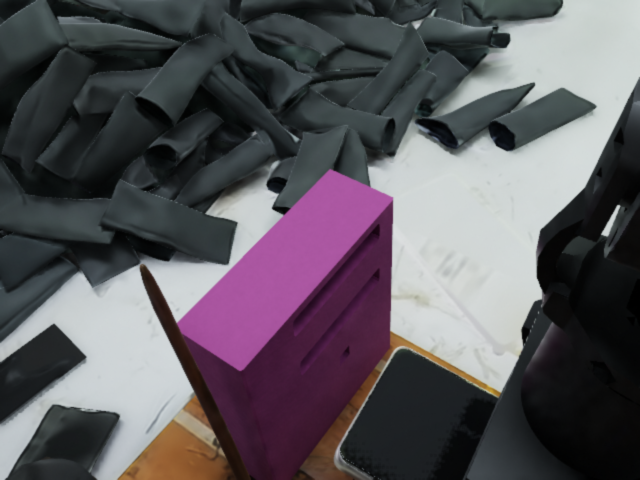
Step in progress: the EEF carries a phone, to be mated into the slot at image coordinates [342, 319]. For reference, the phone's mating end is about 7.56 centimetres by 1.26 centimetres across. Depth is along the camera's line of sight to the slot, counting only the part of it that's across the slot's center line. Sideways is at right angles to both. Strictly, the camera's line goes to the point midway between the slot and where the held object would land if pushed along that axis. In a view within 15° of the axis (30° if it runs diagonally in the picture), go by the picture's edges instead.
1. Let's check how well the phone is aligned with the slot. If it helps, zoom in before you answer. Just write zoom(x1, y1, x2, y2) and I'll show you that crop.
zoom(180, 90, 570, 480)
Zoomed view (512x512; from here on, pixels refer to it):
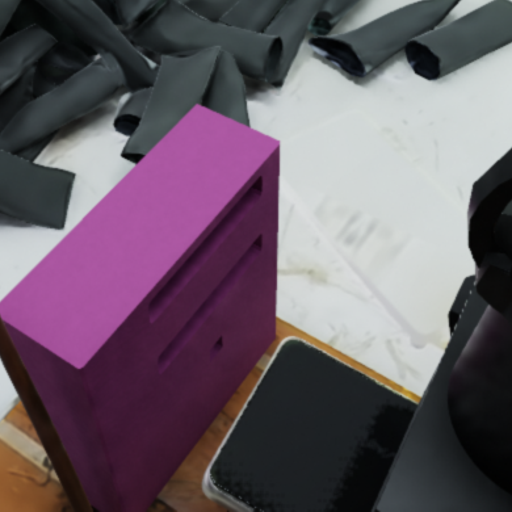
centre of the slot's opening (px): (212, 301)
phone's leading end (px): (242, 407)
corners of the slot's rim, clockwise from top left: (262, 231), (261, 251), (159, 376), (156, 358)
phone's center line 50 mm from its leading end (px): (356, 472)
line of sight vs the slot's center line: 70 degrees
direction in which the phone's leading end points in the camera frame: [-0.86, -0.45, 0.24]
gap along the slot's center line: 34.6 mm
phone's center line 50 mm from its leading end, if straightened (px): (353, 475)
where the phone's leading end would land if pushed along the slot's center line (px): (173, 364)
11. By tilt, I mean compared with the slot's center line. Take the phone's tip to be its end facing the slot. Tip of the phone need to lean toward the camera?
No
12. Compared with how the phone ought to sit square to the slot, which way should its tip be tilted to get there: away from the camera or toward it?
Away from the camera
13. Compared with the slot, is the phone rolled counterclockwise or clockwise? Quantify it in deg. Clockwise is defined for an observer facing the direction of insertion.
clockwise, 1 degree
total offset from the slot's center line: 31.2 mm
